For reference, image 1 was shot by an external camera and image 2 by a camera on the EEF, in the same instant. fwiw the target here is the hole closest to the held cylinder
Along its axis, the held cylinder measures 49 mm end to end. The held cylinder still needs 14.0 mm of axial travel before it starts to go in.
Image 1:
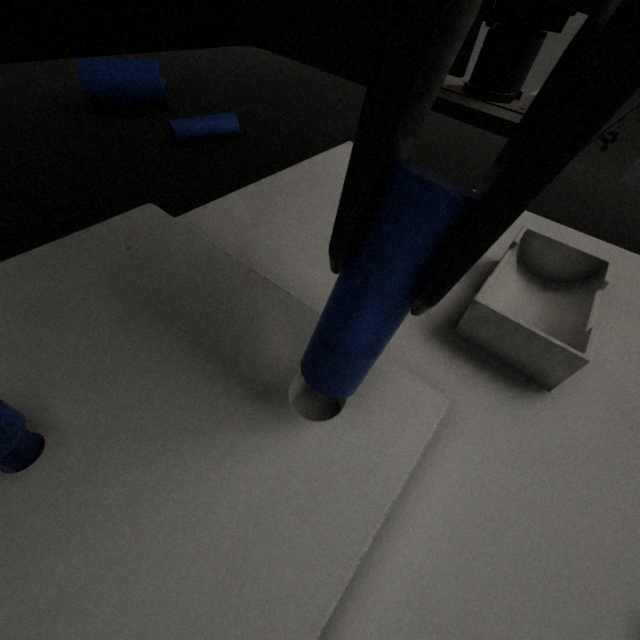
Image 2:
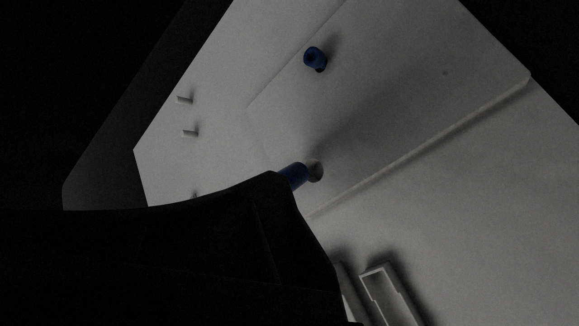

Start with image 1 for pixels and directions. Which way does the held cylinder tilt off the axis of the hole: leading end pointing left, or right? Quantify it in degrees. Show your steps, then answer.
Leading end at (329, 373)
30 mm back along its center line: (382, 275)
If it were straight, that would be at (346, 286)
The difference has a component of 35.5 px right
At about 5.44 px/mm, that's 35.5 / 5.44 = 6.5 mm
Its back end leans asin(6.5 / 30) = 13° that way, so its leading end points left
Answer: 13° left
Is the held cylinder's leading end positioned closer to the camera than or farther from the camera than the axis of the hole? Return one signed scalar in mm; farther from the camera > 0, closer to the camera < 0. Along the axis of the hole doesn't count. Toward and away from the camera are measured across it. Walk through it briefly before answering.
Image 1: leading end at (329, 373), hole at (318, 392)
Image 2: leading end at (299, 172), hole at (313, 170)
Let g be the gap along the axis, d the offset away from image 1's camera, and s the offset to the right in image 1
s ≈ 2.1 mm
In image 1 it looks 5.1 mm out along the axis: 0.45 g + 0.89 d - 0.02 s = 5.1
In image 2 it looks 9.3 mm out along the axis: 0.53 g - 0.73 d + 0.43 s = 9.3
Solving: g = 14.0 mm, d = -1.3 mm
Answer: -1.3
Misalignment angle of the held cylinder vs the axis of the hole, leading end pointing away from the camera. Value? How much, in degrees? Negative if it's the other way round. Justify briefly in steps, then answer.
Leading end at (329, 373)
30 mm back along its center line: (382, 275)
If it were straight, that would be at (346, 286)
The difference has a component of 23.6 px farther from the camera
At about 3.64 px/mm, that's 23.6 / 3.64 = 6.5 mm
Its back end leans asin(6.5 / 30) = 13° that way, so its leading end points closer to the camera
Answer: -13
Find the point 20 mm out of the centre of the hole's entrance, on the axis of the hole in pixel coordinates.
(324, 354)
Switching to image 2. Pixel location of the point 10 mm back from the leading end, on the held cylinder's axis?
(291, 177)
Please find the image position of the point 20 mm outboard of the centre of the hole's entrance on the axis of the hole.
(296, 171)
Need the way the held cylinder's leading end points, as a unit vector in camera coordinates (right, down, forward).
[0.51, -0.28, 0.81]
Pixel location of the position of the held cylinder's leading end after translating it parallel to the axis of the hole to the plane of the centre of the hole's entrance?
(310, 172)
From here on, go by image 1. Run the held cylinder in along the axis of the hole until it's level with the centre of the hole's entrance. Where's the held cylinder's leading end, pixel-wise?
(324, 397)
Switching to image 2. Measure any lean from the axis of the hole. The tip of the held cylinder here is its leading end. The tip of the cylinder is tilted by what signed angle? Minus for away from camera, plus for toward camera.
-4°
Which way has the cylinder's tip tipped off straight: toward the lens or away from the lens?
Away from the lens, by 4°.
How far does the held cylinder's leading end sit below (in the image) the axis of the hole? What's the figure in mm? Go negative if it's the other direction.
1.1
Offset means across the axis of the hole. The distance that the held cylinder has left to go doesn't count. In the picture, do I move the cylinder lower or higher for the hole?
Move it higher in the picture.
